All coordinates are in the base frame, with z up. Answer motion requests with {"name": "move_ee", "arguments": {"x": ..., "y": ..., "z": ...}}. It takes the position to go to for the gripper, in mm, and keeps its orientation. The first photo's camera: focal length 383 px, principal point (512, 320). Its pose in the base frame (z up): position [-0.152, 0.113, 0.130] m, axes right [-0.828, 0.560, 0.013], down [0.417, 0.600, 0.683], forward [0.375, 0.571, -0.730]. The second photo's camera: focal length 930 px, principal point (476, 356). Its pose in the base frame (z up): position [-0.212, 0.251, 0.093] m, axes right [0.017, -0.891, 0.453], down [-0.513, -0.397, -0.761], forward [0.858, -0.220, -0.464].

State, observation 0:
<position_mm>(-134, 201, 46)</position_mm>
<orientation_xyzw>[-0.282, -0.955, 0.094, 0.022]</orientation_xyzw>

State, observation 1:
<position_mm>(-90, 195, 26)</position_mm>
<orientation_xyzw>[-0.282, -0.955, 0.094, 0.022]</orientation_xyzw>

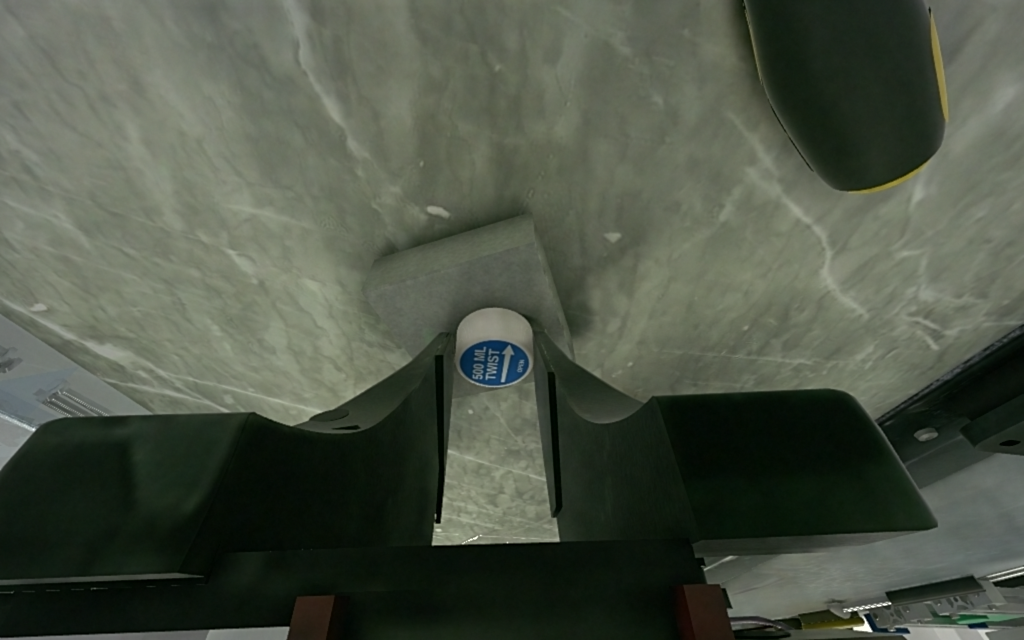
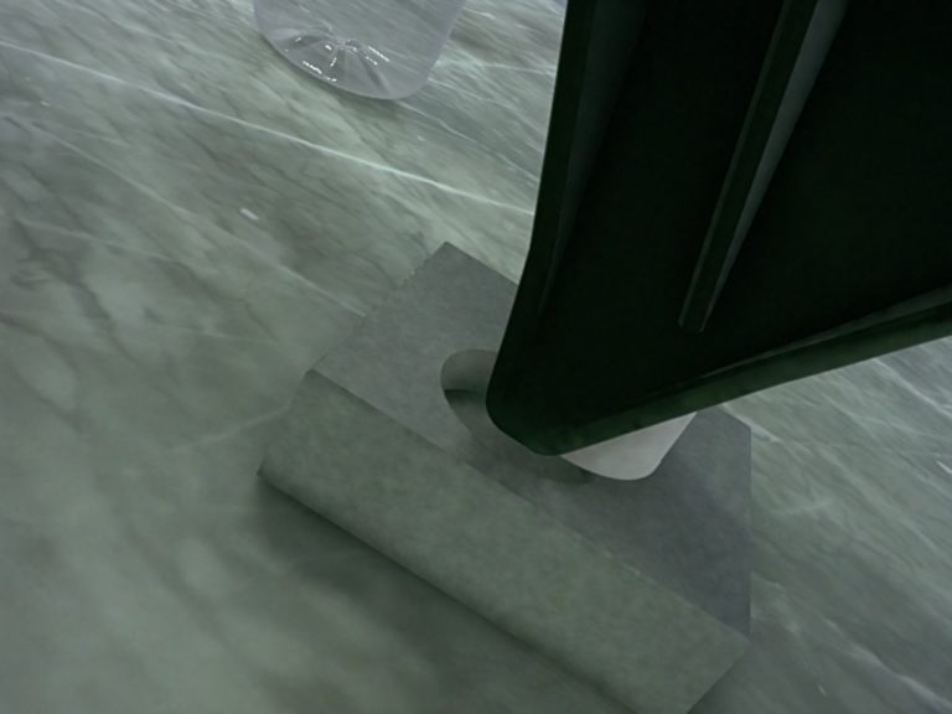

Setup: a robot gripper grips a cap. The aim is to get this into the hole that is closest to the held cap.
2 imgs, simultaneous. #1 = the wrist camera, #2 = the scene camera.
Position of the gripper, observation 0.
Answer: (-134, 201, 46)
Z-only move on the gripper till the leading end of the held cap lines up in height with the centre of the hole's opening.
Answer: {"name": "move_ee", "arguments": {"x": -90, "y": 195, "z": 23}}
